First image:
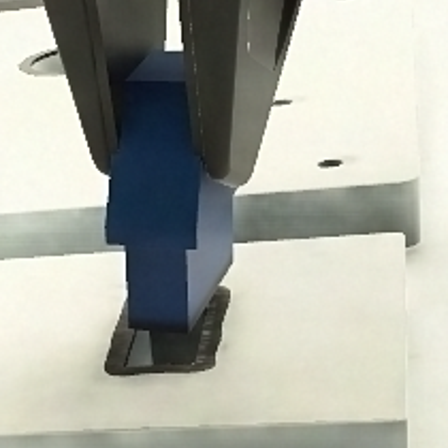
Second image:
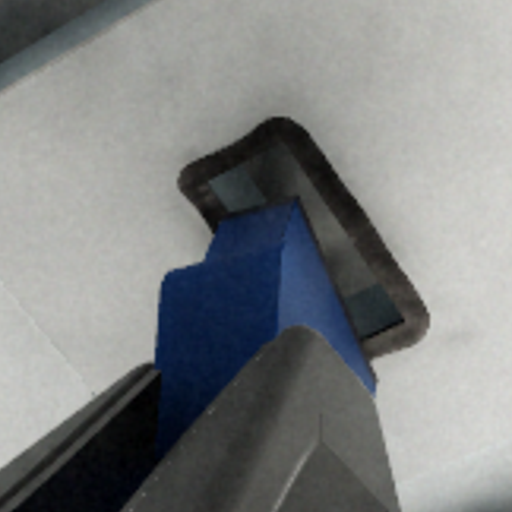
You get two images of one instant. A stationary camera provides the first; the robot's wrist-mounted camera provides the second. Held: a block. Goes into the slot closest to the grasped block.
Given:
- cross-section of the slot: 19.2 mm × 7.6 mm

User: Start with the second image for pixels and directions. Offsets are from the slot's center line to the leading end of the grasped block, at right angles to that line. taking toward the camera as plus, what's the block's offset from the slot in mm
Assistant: -2.6 mm
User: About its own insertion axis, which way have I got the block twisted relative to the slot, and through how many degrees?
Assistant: Clockwise, through 10 degrees.
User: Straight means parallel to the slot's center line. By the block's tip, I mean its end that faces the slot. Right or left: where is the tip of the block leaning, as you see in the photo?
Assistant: right
